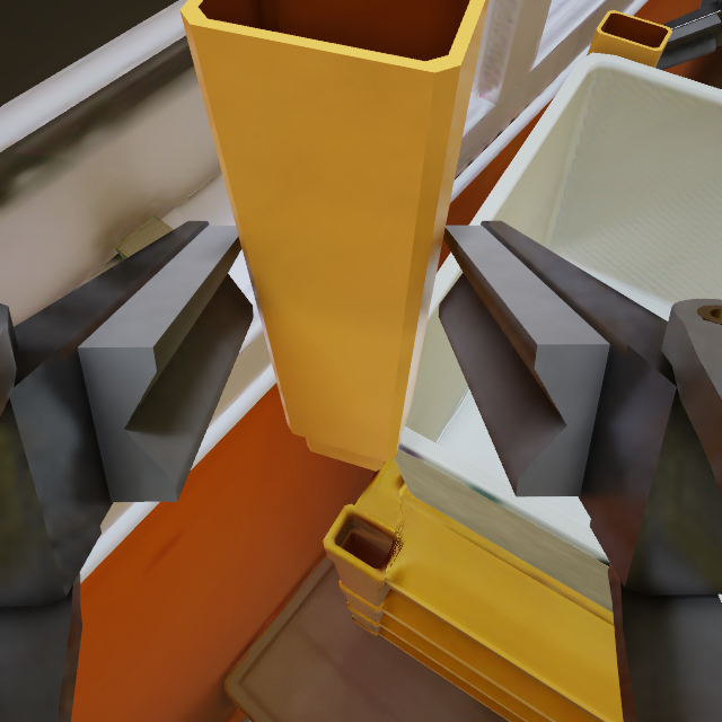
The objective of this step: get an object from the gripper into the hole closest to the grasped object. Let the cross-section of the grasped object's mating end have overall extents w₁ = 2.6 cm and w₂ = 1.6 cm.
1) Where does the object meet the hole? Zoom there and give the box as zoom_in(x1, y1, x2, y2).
zoom_in(170, 310, 580, 720)
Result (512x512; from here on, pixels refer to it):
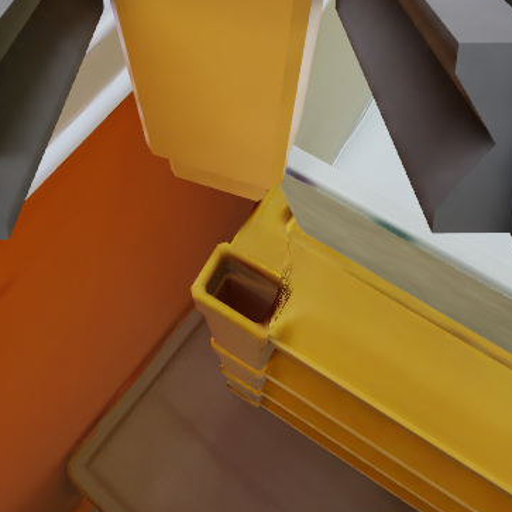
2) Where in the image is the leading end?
(225, 161)
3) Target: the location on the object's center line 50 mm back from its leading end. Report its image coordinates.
(223, 69)
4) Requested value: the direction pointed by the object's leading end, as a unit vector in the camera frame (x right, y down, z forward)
[-0.01, 0.50, 0.87]
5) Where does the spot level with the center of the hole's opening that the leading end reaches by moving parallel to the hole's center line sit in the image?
(234, 263)
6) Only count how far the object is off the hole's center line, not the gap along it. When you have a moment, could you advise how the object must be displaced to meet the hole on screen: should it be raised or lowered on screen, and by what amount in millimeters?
Lowered, 10.3 mm
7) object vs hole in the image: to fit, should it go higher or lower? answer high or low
low
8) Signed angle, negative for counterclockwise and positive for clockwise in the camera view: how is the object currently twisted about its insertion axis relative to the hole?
-14°
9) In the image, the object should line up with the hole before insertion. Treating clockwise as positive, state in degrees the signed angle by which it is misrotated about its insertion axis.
-14°
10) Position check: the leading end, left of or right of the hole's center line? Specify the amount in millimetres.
Left, 3.2 mm
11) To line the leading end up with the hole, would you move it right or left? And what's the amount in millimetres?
Right, 3.2 mm
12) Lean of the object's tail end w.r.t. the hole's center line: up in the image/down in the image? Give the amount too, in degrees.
Up, 2°
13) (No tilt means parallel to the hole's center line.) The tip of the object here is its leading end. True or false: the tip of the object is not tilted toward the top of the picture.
True
